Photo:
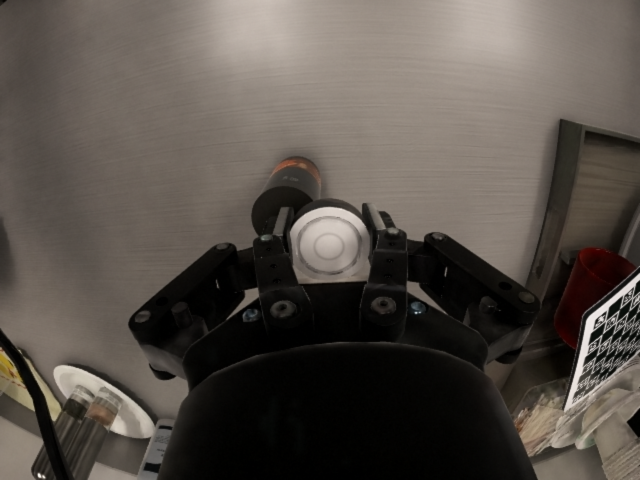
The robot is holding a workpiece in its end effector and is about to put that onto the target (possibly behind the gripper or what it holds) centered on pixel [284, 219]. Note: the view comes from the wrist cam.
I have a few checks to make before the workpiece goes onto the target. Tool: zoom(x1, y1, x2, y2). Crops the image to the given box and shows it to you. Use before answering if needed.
zoom(220, 80, 470, 330)
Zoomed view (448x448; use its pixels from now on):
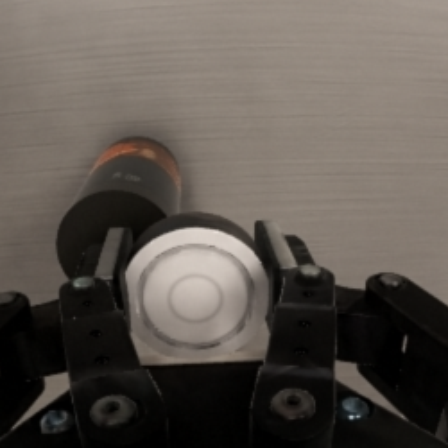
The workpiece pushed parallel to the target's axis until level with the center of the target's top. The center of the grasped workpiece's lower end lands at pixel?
[194, 247]
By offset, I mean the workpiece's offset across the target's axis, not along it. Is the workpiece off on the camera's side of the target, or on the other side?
the camera's side
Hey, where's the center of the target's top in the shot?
[116, 249]
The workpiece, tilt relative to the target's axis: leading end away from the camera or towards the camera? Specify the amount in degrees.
0°
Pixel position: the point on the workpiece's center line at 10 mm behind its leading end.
[195, 294]
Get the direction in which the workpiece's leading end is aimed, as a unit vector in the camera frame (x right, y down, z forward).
[0.02, -0.46, 0.89]
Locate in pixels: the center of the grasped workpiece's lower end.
[195, 278]
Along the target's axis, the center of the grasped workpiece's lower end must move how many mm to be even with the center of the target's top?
23 mm
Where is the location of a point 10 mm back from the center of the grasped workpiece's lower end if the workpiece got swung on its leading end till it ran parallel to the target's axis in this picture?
[195, 294]
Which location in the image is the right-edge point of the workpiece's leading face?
[263, 287]
